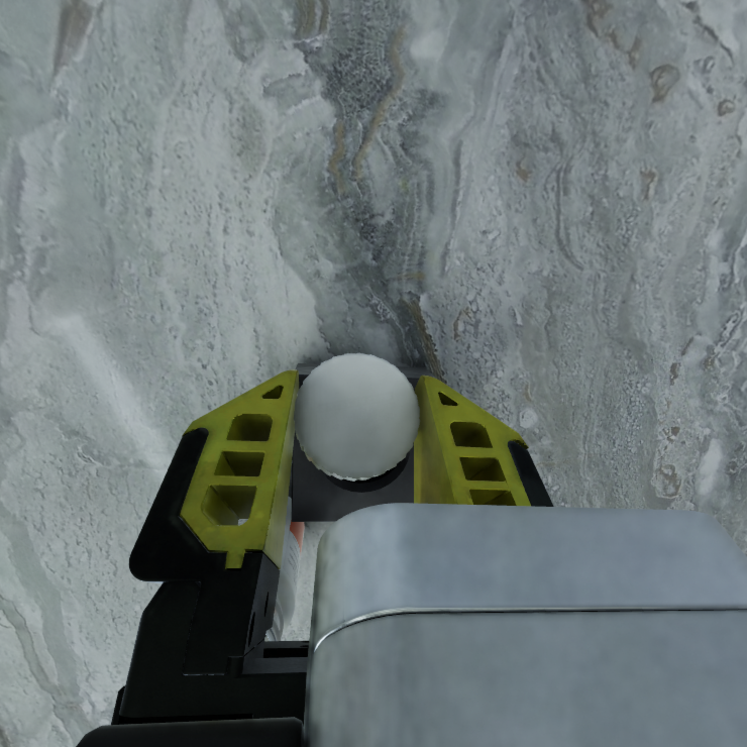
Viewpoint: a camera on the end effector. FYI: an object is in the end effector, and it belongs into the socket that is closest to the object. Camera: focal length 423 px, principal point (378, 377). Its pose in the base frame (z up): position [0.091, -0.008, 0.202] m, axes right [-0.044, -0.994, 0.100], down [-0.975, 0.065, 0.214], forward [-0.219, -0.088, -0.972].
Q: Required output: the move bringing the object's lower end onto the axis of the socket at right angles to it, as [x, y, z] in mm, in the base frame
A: [-24.0, -4.1, 0.0]
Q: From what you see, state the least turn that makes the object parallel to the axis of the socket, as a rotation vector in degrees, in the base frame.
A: [-4, -27, 0]
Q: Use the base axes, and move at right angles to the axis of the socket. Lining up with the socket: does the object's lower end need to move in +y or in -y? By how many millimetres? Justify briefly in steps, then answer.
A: Move right ≈ 1.8 mm, along [0.10, -1.00, 0.00]
Move away from the camera ≈ 24.3 mm, along [-1.00, -0.10, 0.00]
y: 1.8 × -1.0 + 24.3 × -0.1 = -4.2 mm
Answer: -y, 4.2 mm
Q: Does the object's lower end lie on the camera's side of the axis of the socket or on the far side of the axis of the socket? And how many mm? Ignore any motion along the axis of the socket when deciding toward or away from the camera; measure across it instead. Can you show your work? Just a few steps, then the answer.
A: Leading end at (354, 420), socket at (363, 448)
Gap along the axis ≈ 32.8 mm
Pushed straight in, it lands at (351, 396)
Its miss has a component of 53.1 px towards the camera
Scale that way ≈ 2.18 px/mm
Offset = 53.1 / 2.18 = 24.4 mm
Answer: Camera's side, 24.4 mm
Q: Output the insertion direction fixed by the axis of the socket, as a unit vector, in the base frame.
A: [0.00, 0.00, -1.00]
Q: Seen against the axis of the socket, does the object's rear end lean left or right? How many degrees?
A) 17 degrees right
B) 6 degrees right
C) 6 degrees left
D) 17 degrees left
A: B
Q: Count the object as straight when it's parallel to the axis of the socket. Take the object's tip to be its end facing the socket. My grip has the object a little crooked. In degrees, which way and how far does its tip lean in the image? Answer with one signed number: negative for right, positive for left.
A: 6°
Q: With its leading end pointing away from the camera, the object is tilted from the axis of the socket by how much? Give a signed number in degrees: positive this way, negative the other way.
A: 27
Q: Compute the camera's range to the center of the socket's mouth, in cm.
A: 19.0 cm
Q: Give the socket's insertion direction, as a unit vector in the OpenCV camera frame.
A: [-0.10, -0.21, 0.97]
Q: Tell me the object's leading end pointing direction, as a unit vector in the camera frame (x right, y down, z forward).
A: [-0.14, 0.26, 0.96]
